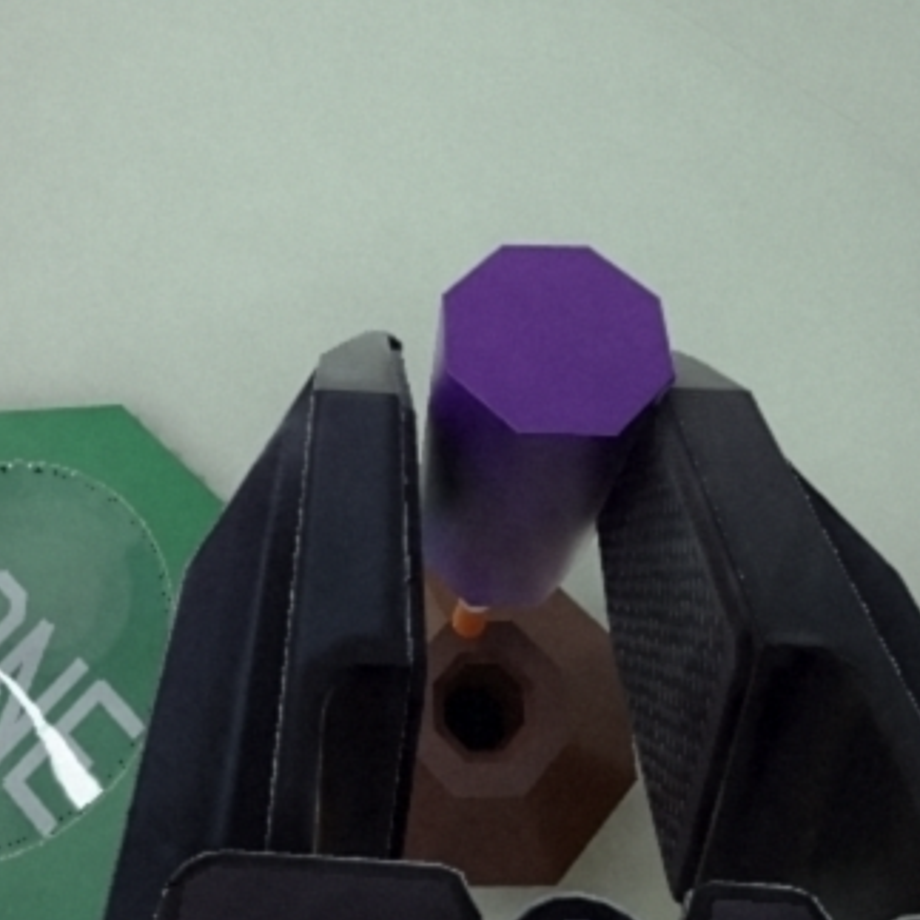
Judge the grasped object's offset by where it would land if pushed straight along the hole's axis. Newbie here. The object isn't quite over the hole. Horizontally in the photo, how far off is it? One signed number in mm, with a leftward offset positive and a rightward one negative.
+2 mm

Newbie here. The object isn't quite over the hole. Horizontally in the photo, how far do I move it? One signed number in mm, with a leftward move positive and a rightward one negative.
-2 mm

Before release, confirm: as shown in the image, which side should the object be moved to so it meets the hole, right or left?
Right

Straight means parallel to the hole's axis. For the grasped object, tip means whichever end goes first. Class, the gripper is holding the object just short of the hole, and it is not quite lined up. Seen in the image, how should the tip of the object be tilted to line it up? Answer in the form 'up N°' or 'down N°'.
up 9°

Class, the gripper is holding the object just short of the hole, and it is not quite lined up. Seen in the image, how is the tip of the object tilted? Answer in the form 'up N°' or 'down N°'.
down 9°

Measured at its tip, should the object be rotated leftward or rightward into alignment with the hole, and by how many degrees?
Rightward, 3°

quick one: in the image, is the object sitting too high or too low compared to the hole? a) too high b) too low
a

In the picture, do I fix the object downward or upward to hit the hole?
Fix it downward in the picture.
